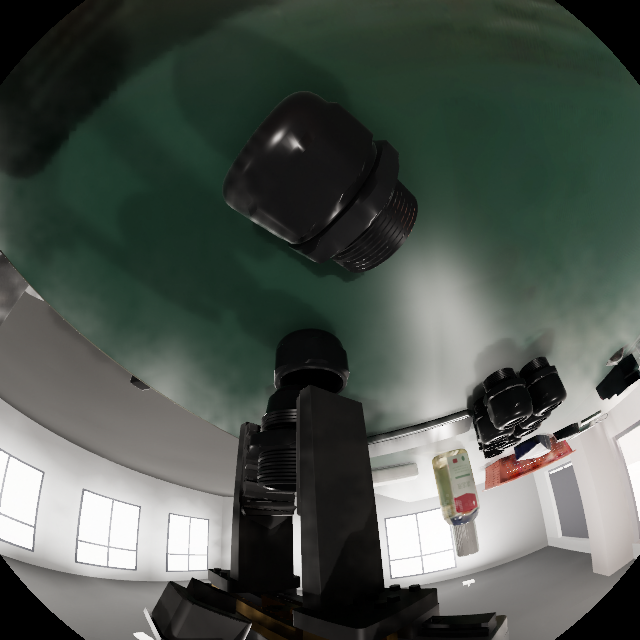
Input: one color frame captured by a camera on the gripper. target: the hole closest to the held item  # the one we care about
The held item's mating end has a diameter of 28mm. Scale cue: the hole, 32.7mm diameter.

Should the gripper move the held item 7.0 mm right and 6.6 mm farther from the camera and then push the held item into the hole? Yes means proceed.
Yes. It's already straight, so go ahead.
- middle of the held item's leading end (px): [297, 394]
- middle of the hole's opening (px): [310, 385]
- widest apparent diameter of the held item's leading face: 46 px
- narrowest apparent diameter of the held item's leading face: 21 px
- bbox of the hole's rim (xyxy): [279, 368, 342, 399]
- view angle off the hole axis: 61°
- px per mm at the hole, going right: 1.9
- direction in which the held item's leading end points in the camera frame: [-0.03, -0.74, 0.67]
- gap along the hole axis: 8.3 mm
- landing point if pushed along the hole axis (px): [297, 379]
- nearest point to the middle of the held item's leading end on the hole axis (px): [311, 399]
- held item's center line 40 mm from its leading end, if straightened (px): [298, 475]
